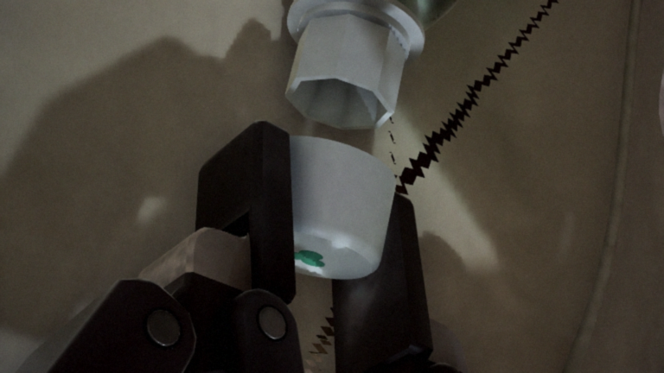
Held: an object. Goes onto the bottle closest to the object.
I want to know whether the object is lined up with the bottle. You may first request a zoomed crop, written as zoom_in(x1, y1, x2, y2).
zoom_in(210, 50, 510, 350)
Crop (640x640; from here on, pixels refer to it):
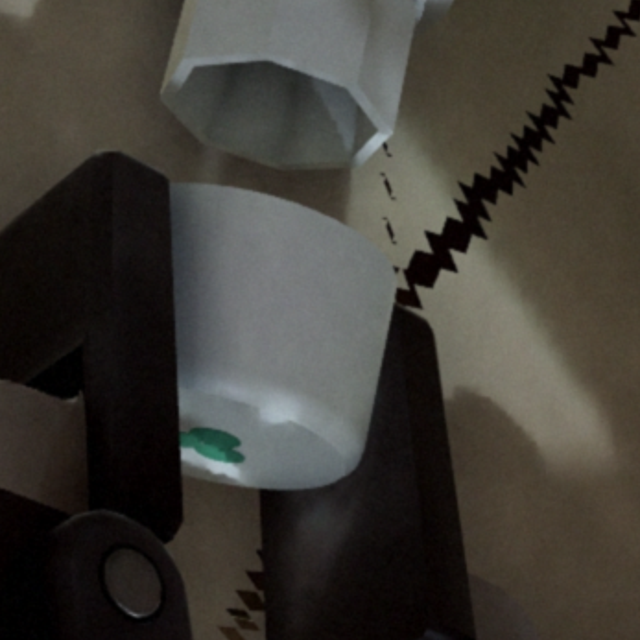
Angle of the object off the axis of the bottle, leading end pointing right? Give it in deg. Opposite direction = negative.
0
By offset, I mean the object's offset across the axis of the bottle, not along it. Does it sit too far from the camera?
No.
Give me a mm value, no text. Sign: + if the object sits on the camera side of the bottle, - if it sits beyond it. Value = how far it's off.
2
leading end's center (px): (246,258)
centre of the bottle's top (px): (273,115)
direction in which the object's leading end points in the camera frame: [0.21, -0.90, 0.38]
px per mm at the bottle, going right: 9.7
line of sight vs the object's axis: 67 degrees
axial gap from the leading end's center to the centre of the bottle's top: 0.017 m
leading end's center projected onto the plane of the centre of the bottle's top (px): (282,105)
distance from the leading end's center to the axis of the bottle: 0.003 m
